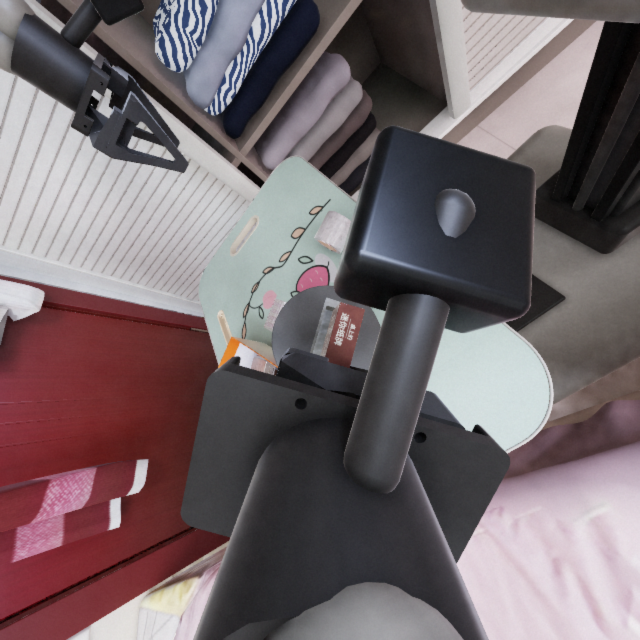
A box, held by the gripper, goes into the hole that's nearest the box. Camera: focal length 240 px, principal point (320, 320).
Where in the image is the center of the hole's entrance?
(328, 339)
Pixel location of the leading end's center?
(334, 346)
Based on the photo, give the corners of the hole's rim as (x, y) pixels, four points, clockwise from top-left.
(326, 305), (347, 311), (329, 375), (307, 368)
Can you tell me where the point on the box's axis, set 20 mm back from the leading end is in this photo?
(337, 346)
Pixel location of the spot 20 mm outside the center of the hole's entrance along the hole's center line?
(331, 338)
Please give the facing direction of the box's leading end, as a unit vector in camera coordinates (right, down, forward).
[-0.07, 0.10, 0.99]
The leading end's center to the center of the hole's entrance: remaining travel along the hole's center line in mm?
Unclear when looking along the axis: about 2 to 27 mm. A side view would help.
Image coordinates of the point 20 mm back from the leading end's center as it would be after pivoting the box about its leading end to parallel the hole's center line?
(338, 345)
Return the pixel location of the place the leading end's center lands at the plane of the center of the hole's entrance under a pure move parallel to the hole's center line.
(330, 346)
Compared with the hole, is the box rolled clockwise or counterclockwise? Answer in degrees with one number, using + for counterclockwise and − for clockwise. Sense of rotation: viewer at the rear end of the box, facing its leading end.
1
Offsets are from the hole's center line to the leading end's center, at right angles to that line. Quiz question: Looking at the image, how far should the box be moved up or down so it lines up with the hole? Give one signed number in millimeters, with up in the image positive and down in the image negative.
+7 mm
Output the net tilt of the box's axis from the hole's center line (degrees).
2
